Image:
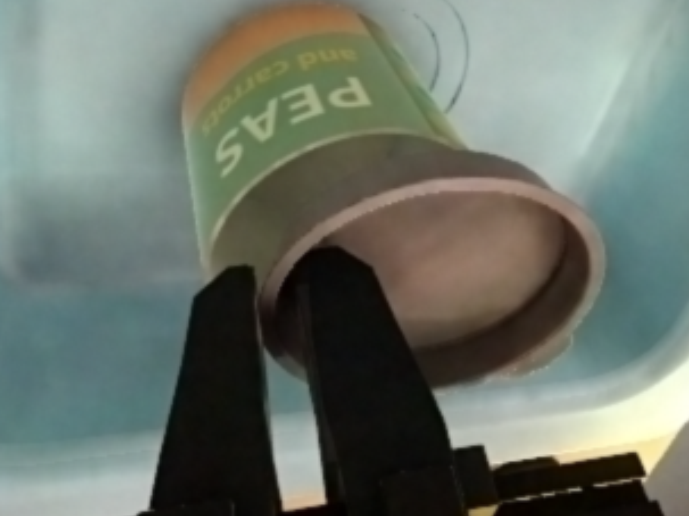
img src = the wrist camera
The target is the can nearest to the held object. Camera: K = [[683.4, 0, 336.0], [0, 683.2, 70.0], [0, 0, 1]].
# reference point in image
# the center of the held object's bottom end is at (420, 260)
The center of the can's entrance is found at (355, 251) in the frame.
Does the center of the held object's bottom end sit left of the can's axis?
no

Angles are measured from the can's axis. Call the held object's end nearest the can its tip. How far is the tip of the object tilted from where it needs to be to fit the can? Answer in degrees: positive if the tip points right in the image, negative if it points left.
+8°

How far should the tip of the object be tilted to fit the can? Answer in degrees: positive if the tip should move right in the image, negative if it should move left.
-8°

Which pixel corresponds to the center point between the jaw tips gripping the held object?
(278, 300)

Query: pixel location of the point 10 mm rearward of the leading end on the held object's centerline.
(433, 302)

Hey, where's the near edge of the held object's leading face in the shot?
(381, 160)

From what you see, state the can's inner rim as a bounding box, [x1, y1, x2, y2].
[209, 132, 489, 348]

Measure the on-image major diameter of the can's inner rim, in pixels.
294

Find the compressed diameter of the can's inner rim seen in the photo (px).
197

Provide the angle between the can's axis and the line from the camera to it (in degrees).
49

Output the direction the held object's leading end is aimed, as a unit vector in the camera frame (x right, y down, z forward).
[-0.13, -0.58, 0.80]

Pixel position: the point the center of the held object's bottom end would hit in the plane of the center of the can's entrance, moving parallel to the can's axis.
(407, 232)

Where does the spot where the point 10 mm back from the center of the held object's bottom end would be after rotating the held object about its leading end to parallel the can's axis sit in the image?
(440, 299)

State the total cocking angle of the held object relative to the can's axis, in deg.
9
